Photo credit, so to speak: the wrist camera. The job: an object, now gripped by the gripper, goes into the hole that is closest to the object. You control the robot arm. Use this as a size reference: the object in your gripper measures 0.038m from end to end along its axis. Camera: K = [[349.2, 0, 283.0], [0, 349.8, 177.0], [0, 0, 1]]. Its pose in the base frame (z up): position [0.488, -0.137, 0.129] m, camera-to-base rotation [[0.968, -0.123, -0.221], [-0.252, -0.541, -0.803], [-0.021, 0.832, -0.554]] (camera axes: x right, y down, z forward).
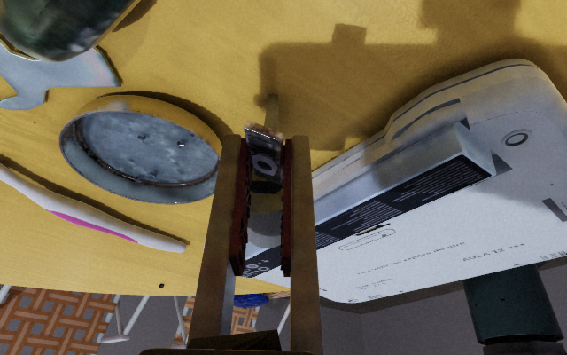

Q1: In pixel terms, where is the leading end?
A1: [268, 177]

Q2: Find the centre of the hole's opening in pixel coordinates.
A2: [265, 187]

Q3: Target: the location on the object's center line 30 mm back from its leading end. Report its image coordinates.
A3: [264, 142]

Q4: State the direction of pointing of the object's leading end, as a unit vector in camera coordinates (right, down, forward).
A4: [0.00, 0.35, 0.94]

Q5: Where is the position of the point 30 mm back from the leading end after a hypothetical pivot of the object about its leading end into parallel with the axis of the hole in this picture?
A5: [265, 124]

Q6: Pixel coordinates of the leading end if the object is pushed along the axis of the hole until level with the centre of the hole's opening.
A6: [269, 187]

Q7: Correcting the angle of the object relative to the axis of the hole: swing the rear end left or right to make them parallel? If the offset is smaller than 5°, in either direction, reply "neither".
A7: neither

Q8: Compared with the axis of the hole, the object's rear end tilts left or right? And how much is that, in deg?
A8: left, 1°

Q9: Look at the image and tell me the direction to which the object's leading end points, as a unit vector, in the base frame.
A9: [-0.25, -0.94, -0.22]

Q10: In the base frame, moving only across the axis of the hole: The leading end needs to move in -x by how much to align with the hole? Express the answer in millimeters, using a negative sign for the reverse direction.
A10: 1.6

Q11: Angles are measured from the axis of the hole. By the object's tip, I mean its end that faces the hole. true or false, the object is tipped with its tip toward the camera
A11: false

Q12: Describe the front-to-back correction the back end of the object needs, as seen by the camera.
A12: Leaning away from the camera

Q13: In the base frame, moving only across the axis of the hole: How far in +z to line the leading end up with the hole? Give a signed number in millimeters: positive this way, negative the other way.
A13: 0.0
